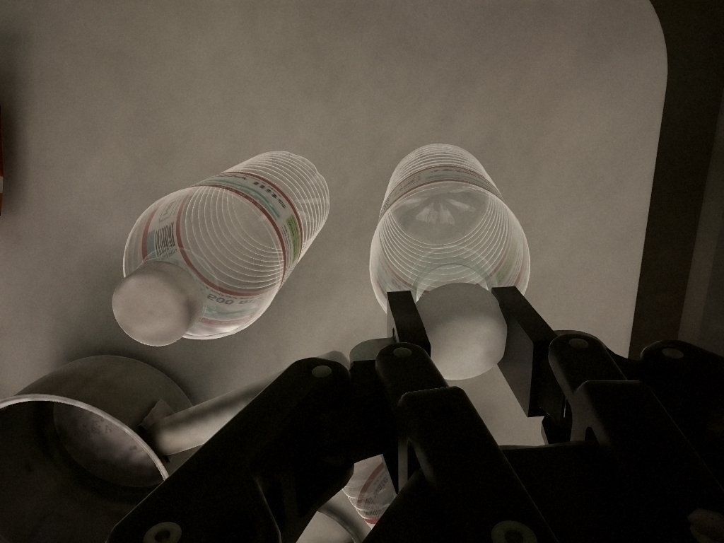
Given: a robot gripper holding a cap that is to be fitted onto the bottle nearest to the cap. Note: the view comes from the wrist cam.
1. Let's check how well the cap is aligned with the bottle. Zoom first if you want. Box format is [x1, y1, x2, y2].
[320, 180, 540, 400]
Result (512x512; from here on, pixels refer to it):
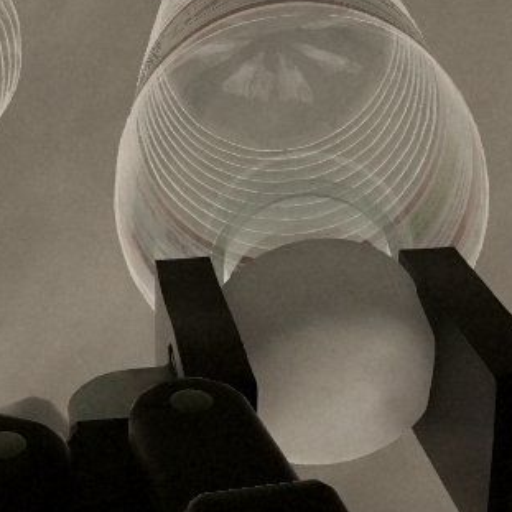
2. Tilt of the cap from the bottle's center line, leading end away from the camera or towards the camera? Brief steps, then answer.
Leading end at (312, 328)
10 mm back along its center line: (328, 380)
If it were straight, that would be at (317, 362)
The difference has a component of 20.3 px away from the camera
At about 7.59 px/mm, that's 20.3 / 7.59 = 2.7 mm
Its rear end leans asin(2.7 / 10) = 16° that way, so its leading end points towards the camera
=> towards
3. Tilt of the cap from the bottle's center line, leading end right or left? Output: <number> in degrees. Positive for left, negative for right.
6
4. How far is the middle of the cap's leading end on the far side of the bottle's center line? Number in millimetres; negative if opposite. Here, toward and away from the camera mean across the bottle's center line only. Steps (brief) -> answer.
Leading end at (312, 328), bottle at (308, 276)
Gap along the axis ≈ 22.6 mm
Pushed straight on, it lands at (302, 263)
Its miss has a component of 13.5 px towards the camera
Scale that way ≈ 6.51 px/mm
Offset = 13.5 / 6.51 = 2.1 mm
=> -2.1
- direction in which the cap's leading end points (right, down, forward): [-0.06, -0.55, 0.83]
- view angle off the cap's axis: 40°
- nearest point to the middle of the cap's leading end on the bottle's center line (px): (318, 342)
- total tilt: 17°
